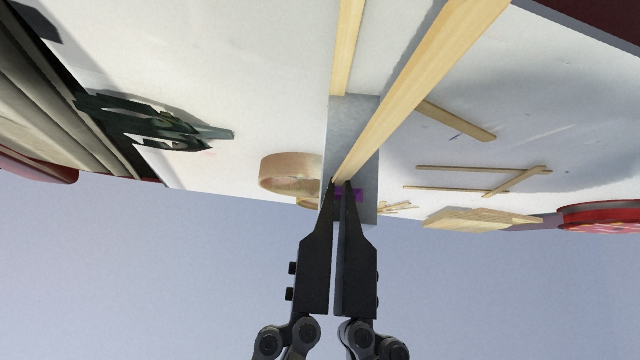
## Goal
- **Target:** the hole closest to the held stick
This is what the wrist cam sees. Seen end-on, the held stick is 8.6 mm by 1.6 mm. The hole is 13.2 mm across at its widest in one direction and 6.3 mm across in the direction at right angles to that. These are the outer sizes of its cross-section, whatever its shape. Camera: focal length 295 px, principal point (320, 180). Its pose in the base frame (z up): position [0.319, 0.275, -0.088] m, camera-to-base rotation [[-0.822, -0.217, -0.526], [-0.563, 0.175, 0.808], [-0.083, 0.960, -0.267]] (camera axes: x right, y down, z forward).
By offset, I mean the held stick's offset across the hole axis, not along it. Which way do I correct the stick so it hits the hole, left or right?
right
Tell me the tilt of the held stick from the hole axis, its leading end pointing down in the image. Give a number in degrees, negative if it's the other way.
-2
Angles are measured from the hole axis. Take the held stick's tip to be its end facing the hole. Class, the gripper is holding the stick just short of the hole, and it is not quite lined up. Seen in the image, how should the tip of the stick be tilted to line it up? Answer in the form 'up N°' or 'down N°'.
down 2°
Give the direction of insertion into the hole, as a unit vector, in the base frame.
[-0.53, 0.85, 0.00]
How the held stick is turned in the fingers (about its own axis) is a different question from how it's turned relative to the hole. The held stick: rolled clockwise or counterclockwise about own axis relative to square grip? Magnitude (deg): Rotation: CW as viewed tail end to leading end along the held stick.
Counterclockwise, 21 degrees
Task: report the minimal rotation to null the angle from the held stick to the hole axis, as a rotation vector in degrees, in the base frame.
[2, 1, 4]
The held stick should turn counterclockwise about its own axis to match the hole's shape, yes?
No
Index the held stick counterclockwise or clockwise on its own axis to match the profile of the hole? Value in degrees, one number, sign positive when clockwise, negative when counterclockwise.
20
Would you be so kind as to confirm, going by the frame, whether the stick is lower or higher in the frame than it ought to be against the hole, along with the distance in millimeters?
Higher, 4.0 mm
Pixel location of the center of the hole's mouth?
(348, 194)
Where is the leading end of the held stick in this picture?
(337, 183)
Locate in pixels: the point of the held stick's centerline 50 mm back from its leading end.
(362, 152)
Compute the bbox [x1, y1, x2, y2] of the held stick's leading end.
[329, 180, 345, 187]
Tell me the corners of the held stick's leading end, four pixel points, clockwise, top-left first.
(329, 184), (344, 180), (345, 183), (330, 187)
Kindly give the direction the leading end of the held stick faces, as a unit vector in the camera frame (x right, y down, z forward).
[-0.11, 0.22, 0.97]
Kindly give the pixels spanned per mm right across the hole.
2.0
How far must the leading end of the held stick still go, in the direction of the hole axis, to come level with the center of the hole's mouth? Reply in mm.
Unclear from nearly end-on: about 0 to 11 mm. A look from the side would help.
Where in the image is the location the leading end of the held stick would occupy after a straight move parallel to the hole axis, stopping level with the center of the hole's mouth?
(336, 186)
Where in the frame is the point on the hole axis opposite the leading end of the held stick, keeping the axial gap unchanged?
(349, 191)
